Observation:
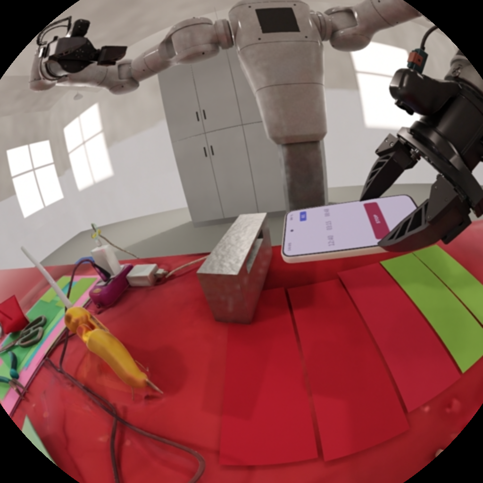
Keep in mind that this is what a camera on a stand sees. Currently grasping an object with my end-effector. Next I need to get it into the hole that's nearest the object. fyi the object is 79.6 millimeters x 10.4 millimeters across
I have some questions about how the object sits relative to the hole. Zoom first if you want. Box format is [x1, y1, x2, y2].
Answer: [190, 100, 430, 340]
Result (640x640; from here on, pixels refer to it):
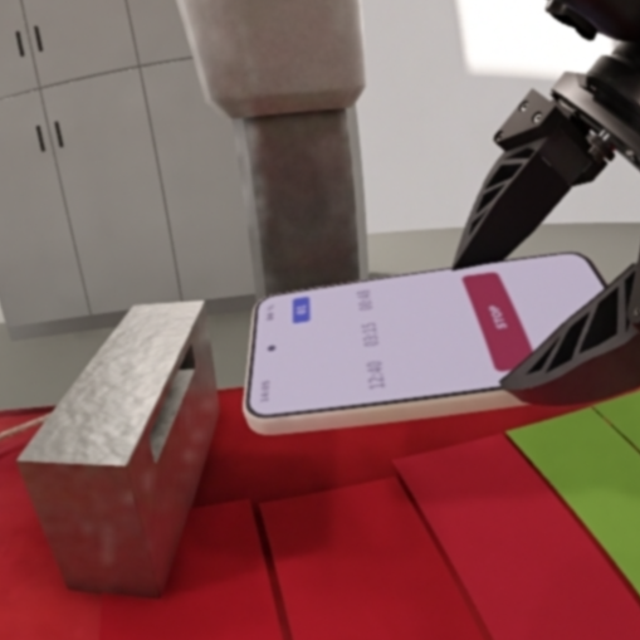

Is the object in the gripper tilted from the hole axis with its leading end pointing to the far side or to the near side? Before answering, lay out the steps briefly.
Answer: If it were straight, the object would be seen about 82° from end-on
It's seen about 77° from end-on
Its tail end leans 82 - 77 = 5° to the near side, so its leading end points to the far side
=> far side

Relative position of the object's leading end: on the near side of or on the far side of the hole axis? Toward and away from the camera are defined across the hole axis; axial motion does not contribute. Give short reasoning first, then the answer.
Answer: Leading end at (250, 360), hole at (175, 396)
Gap along the axis ≈ 35.6 mm
Pushed straight in, it lands at (171, 363)
Its miss has a component of 3.7 px to the near side
Scale that way ≈ 0.6 px/mm
Offset = 3.7 / 0.6 = 6.2 mm
=> near side

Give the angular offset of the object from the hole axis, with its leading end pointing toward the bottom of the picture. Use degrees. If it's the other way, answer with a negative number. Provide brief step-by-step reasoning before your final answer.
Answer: Leading end at (250, 360)
50 mm back along its center line: (364, 344)
If it were straight, that would be at (365, 357)
The difference has a component of 11.8 px toward the top of the picture
At about 2.4 px/mm, that's 11.8 / 2.4 = 4.9 mm
Its tail end leans asin(4.9 / 50) = 6° that way, so its leading end points toward the bottom of the picture
=> 6

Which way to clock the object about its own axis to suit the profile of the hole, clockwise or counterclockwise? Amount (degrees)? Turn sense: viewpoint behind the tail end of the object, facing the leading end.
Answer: clockwise, 16°
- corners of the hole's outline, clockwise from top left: (191, 341), (195, 367), (155, 466), (148, 435)
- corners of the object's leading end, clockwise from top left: (252, 303), (257, 318), (246, 429), (240, 413)
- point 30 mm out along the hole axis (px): (240, 395)
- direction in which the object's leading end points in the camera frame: [-0.90, 0.12, 0.42]
